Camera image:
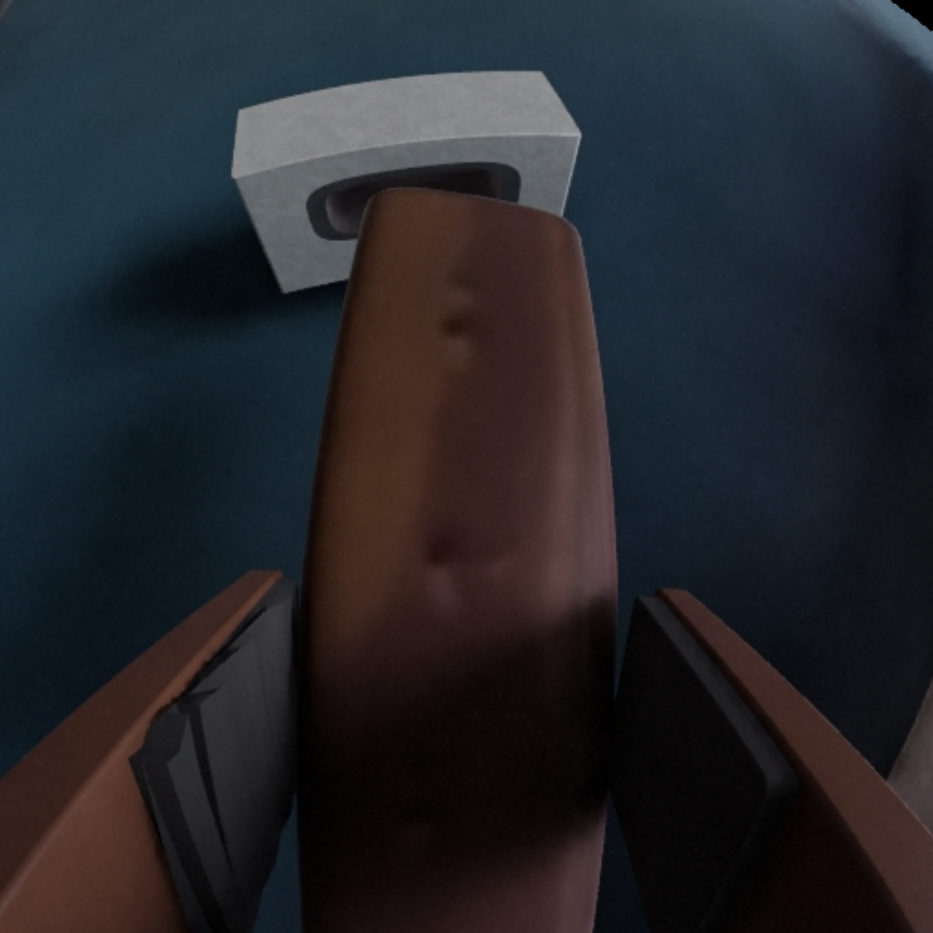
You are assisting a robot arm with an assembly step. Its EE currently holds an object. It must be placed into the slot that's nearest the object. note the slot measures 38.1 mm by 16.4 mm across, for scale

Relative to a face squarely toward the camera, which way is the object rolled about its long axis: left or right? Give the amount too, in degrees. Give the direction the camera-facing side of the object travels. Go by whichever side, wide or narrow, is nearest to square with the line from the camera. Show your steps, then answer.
Across its leading end, its midline runs from (375, 202) to (563, 234)
Square to the camera, that would run from (376, 216) to (568, 221)
So it's rolled about 13° right
So: right, 13 degrees
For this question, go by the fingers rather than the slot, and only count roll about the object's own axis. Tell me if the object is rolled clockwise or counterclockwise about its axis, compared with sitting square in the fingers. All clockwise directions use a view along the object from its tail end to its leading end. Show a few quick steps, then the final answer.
Across its leading end, its midline runs from (375, 202) to (563, 234)
Square in the fingers, that would run from (376, 215) to (568, 222)
So it's rolled about 12° clockwise
So: clockwise
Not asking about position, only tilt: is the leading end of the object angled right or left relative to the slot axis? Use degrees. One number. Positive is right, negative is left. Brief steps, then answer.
Leading end at (472, 214)
50 mm back along its center line: (466, 478)
If it were straight, that would be at (541, 472)
The difference has a component of 75.0 px left
At about 7.51 px/mm, that's 75.0 / 7.51 = 10.0 mm
Its tail end leans asin(10.0 / 50) = 12° that way, so its leading end points right
So: 12
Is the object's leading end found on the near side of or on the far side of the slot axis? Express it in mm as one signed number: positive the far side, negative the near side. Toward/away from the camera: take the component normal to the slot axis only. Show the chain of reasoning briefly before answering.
Leading end at (472, 214), slot at (415, 200)
Gap along the axis ≈ 26.2 mm
Pushed straight in, it lands at (446, 137)
Its miss has a component of 54.6 px to the near side
Scale that way ≈ 3.43 px/mm
Offset = 54.6 / 3.43 = 15.9 mm
So: -15.9
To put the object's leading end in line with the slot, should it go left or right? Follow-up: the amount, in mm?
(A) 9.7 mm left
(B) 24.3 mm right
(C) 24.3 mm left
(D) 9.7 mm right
A
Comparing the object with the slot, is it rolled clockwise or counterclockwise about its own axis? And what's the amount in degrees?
clockwise, 11 degrees
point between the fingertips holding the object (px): (464, 678)
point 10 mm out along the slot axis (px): (421, 228)
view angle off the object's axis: 43 degrees
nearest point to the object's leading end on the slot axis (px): (433, 280)
